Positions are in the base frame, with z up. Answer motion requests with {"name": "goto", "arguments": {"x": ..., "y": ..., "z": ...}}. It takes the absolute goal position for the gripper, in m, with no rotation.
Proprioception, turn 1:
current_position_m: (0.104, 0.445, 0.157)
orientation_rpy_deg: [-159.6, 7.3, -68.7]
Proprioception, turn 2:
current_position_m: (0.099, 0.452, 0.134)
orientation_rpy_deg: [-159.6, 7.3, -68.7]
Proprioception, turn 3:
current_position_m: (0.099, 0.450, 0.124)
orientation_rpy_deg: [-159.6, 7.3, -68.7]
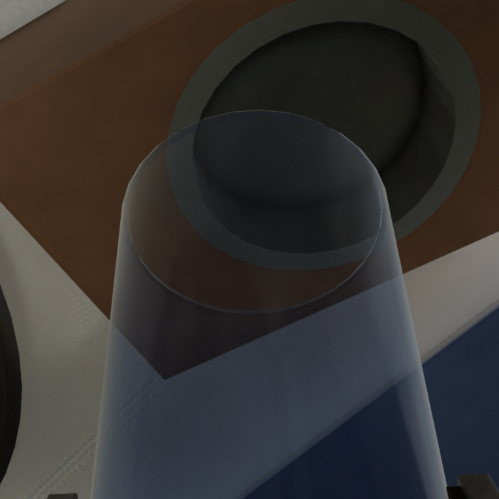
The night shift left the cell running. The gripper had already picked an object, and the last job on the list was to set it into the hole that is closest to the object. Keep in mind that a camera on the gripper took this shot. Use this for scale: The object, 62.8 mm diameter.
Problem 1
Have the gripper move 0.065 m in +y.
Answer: {"name": "goto", "arguments": {"x": 0.099, "y": 0.515, "z": 0.124}}

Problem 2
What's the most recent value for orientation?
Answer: [-159.6, 7.3, -68.7]

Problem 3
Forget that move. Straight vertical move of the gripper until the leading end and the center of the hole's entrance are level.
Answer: {"name": "goto", "arguments": {"x": 0.099, "y": 0.450, "z": 0.115}}
